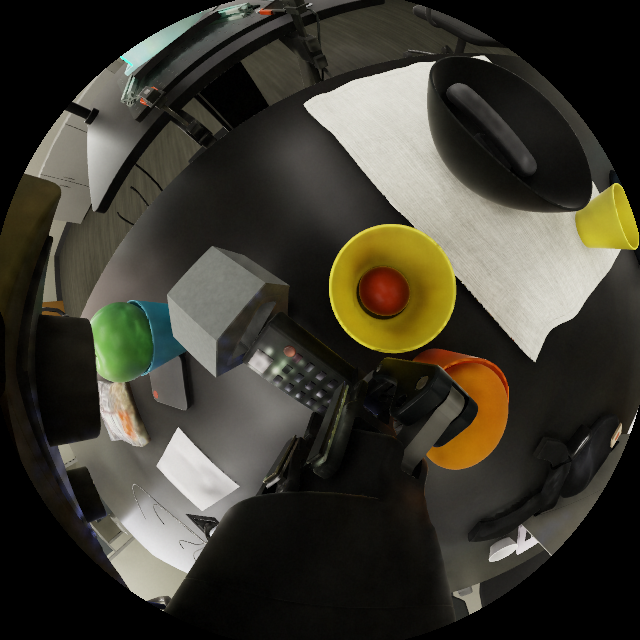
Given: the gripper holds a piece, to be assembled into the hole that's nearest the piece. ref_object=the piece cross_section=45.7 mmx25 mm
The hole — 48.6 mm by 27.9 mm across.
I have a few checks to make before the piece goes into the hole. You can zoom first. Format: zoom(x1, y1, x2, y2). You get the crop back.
zoom(180, 260, 370, 450)
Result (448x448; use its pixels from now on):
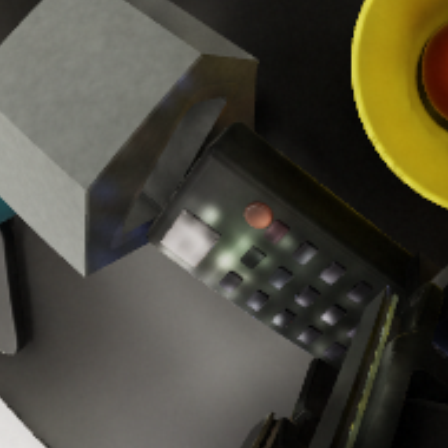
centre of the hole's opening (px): (173, 165)
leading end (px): (186, 178)
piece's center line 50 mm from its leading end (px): (311, 271)
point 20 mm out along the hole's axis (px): (224, 204)
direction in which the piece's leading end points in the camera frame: [-0.78, -0.62, -0.12]
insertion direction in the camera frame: [-0.82, -0.57, 0.11]
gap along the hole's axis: 3.7 mm
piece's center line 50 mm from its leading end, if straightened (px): (316, 273)
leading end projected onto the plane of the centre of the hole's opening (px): (178, 171)
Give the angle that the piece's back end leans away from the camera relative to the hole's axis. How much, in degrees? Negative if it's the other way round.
14
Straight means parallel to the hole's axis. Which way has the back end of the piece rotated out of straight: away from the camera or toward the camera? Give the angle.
Away from the camera, 14°
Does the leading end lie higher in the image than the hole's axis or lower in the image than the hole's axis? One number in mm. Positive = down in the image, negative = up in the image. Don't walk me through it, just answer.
0.7
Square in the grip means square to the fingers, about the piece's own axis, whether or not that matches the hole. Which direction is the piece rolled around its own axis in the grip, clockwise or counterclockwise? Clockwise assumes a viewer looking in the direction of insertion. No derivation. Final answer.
counterclockwise
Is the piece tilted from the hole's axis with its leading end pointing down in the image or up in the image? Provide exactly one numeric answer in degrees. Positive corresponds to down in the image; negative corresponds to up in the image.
-1
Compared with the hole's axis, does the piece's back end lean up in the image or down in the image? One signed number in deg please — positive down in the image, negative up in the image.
1
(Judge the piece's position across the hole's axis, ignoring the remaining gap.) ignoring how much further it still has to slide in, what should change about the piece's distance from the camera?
make it closer
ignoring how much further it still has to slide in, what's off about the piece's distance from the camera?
it's too far
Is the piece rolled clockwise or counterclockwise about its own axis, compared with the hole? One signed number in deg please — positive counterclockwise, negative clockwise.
13
